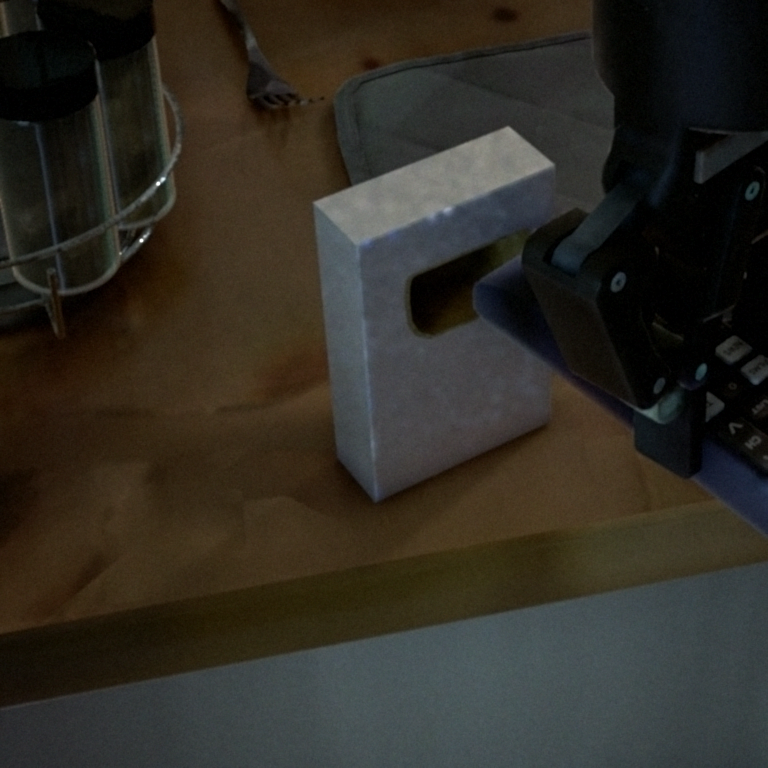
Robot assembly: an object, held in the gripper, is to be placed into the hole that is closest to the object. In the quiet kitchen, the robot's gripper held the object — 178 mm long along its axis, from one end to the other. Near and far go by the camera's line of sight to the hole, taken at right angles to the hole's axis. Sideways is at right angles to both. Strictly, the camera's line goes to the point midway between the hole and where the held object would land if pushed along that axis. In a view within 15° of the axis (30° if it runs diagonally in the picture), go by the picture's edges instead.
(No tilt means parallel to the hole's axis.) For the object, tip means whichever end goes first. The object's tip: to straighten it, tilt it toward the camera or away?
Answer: Away, by 13°.
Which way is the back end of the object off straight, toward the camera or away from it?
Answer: Away from the camera, by 13°.
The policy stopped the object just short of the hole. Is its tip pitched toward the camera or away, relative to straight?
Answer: Its tip is pitched toward the camera.
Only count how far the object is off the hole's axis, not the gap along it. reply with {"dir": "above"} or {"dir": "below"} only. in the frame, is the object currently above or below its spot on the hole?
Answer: {"dir": "above"}
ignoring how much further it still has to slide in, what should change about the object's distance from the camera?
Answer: make it closer
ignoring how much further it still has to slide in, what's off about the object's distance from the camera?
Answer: it's too far
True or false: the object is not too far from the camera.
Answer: False
